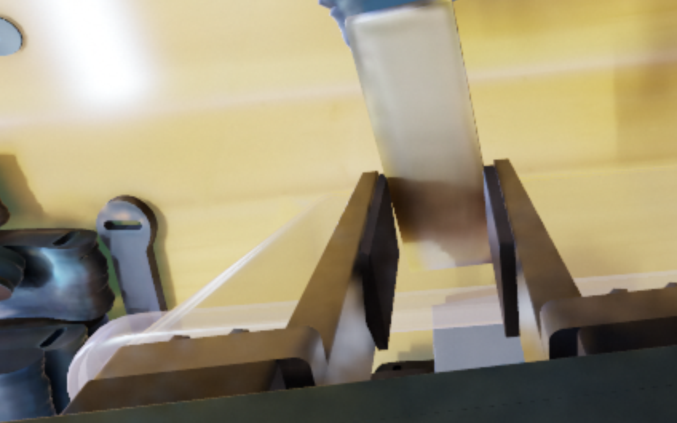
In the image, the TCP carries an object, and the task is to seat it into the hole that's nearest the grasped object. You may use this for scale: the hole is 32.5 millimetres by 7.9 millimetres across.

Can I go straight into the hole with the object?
No. Tilt the object's rear end 5 deg to the left and 4 deg nearer to the camera, pivoting on its leading end. Shift the object 3 mm to the left and 3 mm further from the camera. Then push it straight in.
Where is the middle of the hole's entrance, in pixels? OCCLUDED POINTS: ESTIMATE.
[488, 375]
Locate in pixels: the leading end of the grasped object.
[456, 265]
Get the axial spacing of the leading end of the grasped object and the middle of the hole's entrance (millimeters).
93
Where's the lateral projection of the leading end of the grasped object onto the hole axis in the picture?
[443, 260]
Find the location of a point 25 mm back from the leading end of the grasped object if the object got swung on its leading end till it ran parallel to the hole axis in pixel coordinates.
[438, 216]
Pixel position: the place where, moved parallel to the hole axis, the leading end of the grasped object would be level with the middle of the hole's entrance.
[498, 380]
